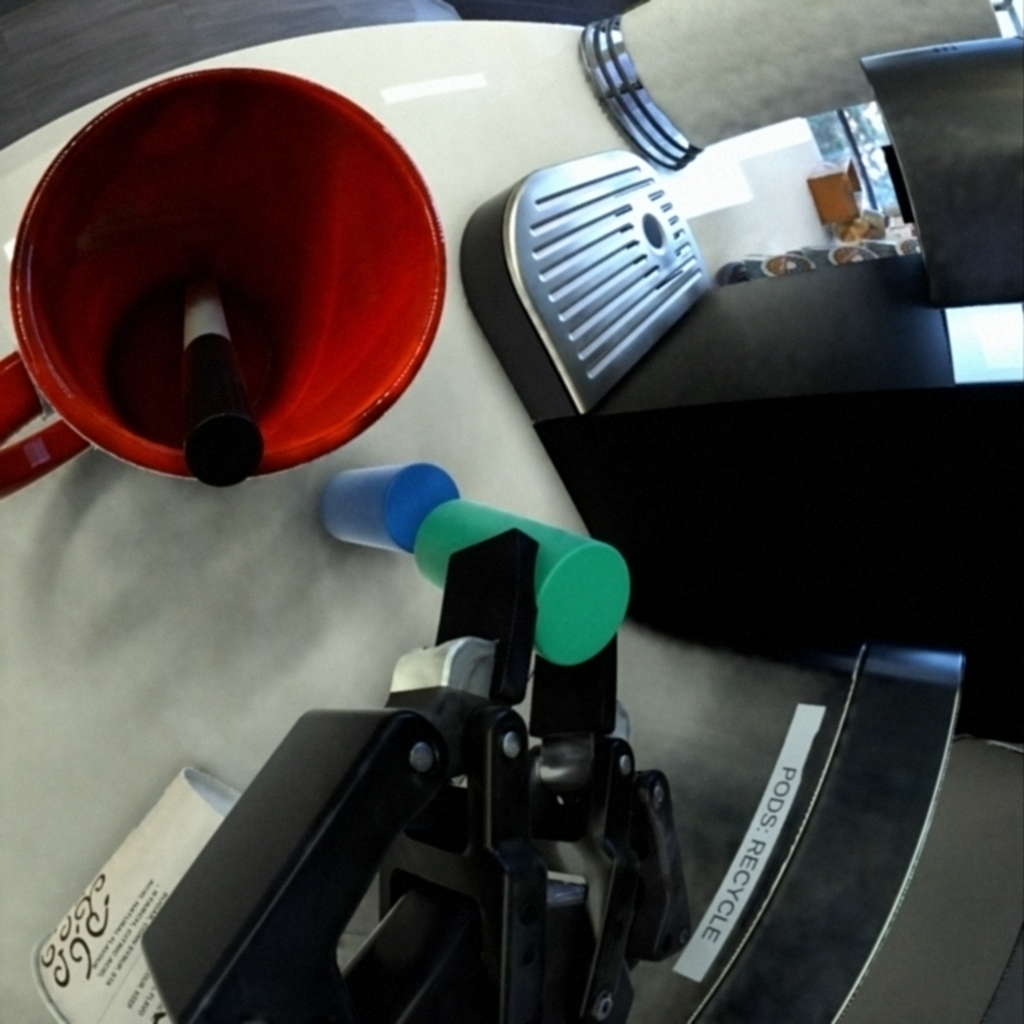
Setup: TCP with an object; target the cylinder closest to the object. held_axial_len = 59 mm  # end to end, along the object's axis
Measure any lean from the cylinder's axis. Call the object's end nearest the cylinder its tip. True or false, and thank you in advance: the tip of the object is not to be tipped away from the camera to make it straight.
True
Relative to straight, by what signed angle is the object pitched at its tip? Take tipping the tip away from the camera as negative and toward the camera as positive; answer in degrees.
-5°
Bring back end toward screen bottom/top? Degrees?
Toward screen top, 10°
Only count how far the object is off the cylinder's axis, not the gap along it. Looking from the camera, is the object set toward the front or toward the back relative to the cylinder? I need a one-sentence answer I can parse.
It is set toward the back.
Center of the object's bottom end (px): [456, 545]
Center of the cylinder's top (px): [425, 509]
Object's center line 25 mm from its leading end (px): [501, 566]
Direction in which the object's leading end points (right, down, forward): [-0.57, -0.18, 0.80]
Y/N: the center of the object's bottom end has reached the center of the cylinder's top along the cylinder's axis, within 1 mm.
No
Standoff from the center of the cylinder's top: 9.5 mm
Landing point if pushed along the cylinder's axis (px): [439, 542]
